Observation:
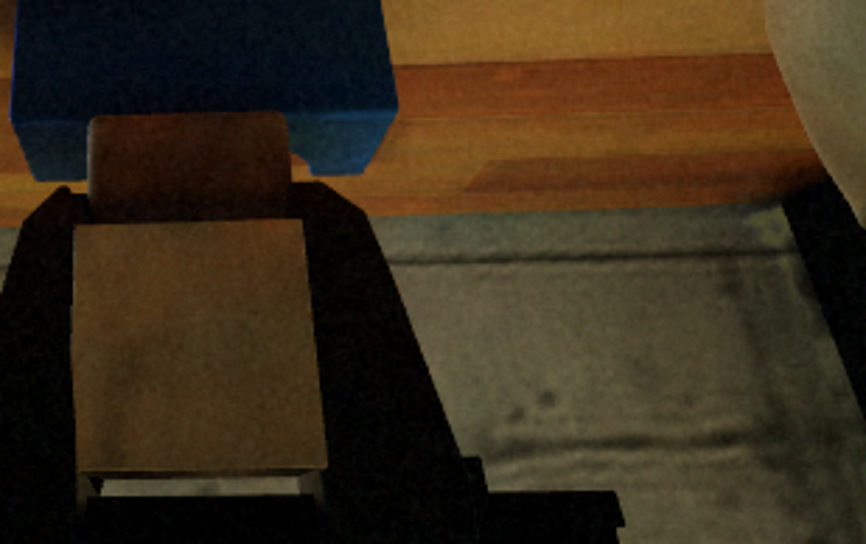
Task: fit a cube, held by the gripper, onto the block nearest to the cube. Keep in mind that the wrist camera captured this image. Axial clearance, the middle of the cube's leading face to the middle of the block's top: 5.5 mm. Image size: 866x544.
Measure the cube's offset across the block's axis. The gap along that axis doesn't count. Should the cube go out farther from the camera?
Yes
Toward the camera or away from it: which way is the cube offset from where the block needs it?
Toward
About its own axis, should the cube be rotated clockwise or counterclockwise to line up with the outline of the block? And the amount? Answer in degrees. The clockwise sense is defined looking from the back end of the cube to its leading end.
1 deg clockwise
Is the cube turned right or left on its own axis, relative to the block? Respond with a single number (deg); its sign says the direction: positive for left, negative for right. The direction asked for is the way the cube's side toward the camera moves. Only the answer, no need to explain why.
1
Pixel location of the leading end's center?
(189,250)
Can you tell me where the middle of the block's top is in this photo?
(190,231)
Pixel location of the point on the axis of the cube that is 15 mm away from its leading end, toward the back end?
(193,361)
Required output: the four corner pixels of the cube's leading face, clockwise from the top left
(74,224), (302,217), (284,271), (98,276)
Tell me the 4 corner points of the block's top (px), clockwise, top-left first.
(84,205), (297,199), (277,253), (101,258)
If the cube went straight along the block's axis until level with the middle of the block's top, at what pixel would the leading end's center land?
(187,213)
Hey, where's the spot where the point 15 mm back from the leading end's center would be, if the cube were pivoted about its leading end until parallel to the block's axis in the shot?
(194,361)
